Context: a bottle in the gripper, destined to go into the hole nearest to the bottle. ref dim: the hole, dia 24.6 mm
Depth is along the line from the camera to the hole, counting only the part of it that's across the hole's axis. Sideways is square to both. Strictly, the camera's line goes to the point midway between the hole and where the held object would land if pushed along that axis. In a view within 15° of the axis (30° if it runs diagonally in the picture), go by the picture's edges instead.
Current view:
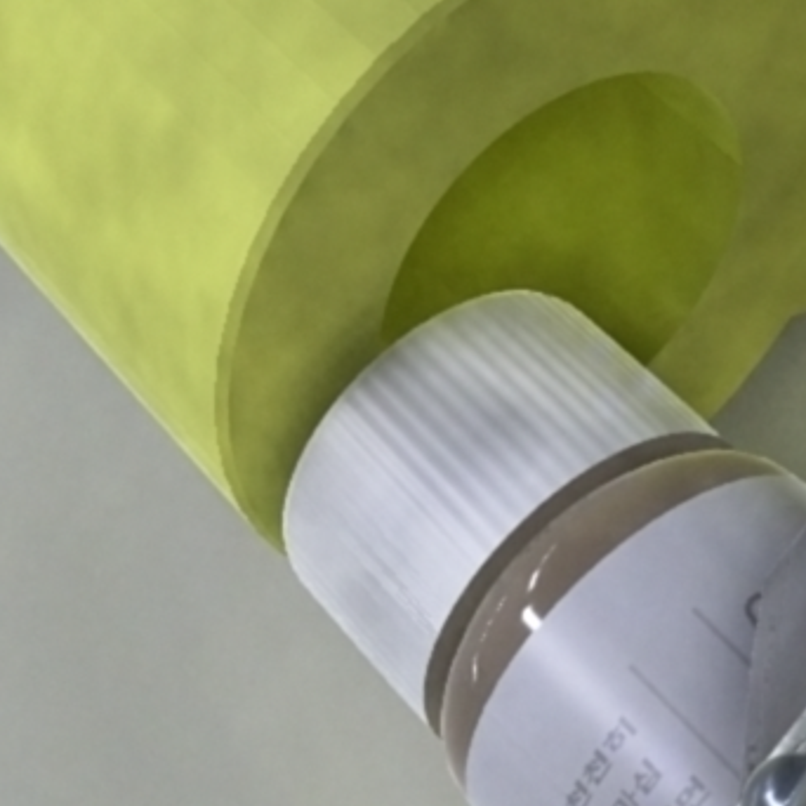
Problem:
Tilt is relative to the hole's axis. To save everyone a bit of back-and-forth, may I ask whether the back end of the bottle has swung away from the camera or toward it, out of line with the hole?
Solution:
Away

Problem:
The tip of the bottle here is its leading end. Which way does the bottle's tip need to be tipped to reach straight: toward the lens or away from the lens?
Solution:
Away from the lens, by 4°.

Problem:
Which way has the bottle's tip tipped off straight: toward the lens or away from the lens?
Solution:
Toward the lens, by 4°.

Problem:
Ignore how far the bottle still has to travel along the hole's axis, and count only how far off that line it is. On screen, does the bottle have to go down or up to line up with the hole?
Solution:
Up

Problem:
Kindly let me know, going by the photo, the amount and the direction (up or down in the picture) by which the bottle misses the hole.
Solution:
Down, 11.6 mm
